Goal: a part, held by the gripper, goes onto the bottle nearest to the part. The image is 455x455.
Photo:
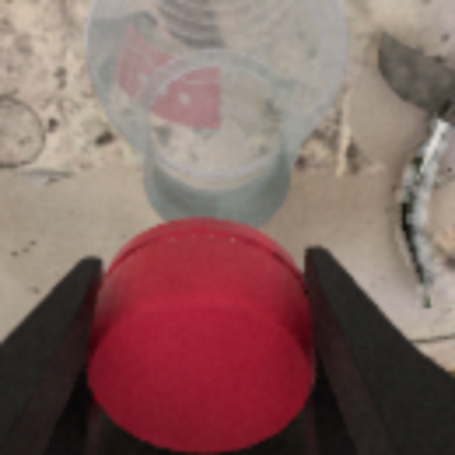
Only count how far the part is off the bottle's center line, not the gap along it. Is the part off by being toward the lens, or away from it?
Away from the lens, 9.2 mm.

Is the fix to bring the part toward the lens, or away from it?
Toward the lens, 9.2 mm.

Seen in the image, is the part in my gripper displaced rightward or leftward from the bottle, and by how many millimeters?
Leftward, 1.9 mm

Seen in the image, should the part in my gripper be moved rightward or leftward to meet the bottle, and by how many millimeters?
Rightward, 1.9 mm

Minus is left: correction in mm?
1.9 mm

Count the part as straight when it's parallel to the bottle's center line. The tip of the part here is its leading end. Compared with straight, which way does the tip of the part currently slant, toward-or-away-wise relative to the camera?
Away from the camera

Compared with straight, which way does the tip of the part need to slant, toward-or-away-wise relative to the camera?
Toward the camera
